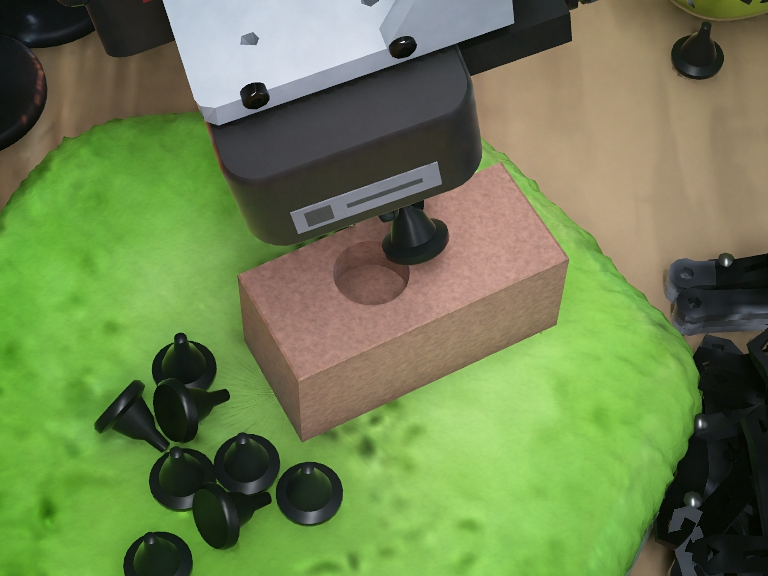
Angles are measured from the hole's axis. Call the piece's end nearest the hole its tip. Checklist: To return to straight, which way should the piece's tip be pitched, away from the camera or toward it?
The tip should be pitched 22° away from the camera.
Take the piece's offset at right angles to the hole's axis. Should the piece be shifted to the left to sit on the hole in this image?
Yes
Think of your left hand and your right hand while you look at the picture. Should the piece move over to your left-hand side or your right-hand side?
It should move over to the left-hand side.
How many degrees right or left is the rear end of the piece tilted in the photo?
17° left.
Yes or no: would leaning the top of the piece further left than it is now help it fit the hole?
no
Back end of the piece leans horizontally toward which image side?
Left
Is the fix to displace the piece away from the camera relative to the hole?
No
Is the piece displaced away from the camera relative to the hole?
Yes
